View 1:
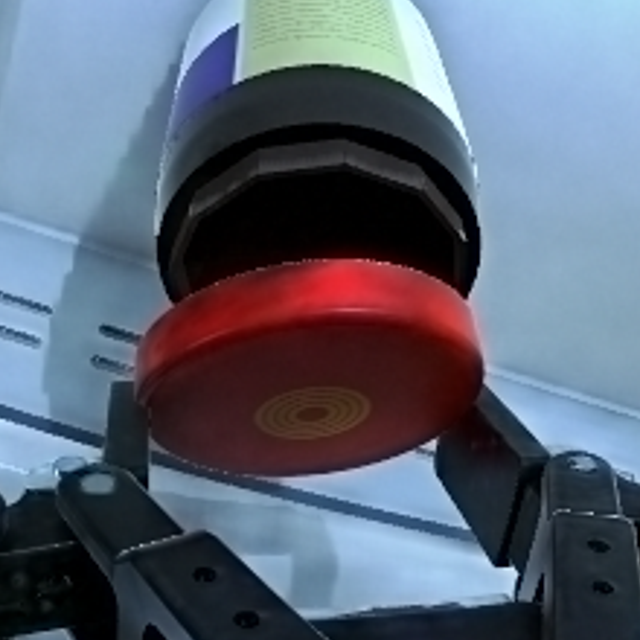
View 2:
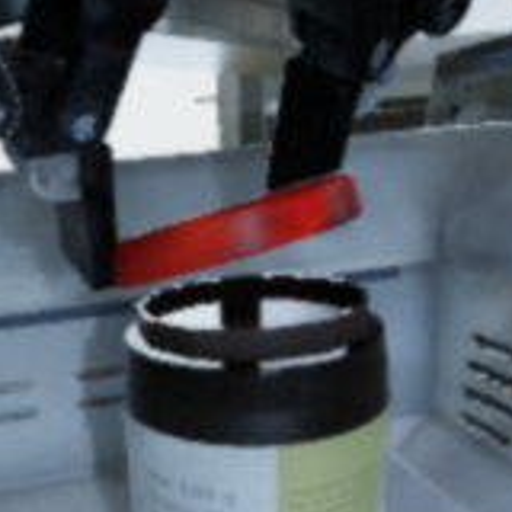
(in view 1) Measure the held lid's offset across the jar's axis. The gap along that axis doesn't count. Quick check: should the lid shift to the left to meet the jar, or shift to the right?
It should shift to the right.
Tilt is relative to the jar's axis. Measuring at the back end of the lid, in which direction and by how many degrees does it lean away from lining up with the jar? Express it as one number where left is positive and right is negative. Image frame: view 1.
-6°
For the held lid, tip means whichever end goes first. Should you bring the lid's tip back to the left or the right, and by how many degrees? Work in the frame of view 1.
The right, 6°
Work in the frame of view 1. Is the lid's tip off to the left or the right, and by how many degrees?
The left, 6°
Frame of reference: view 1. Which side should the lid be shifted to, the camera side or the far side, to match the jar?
The camera side, 8.4 mm.
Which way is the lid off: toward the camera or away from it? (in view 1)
Away from the camera, 8.4 mm.
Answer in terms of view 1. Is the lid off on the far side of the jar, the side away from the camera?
Yes
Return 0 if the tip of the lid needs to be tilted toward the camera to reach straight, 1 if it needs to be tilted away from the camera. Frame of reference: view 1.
1
